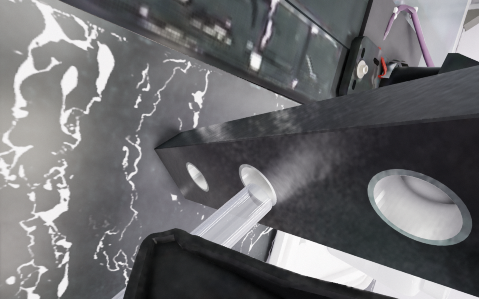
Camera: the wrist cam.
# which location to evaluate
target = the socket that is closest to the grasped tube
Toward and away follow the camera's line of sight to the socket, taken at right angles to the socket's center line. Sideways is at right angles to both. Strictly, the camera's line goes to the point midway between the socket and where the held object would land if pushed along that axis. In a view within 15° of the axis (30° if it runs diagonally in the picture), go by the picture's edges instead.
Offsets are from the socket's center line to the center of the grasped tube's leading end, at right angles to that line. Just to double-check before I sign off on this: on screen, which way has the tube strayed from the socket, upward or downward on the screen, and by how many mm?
Downward, 3.7 mm
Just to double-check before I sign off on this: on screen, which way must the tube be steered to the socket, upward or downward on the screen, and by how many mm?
Upward, 3.7 mm
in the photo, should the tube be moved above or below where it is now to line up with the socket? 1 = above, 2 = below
1
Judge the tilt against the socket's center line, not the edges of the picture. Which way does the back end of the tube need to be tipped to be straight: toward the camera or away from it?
The back end needs to be tipped away from the camera.
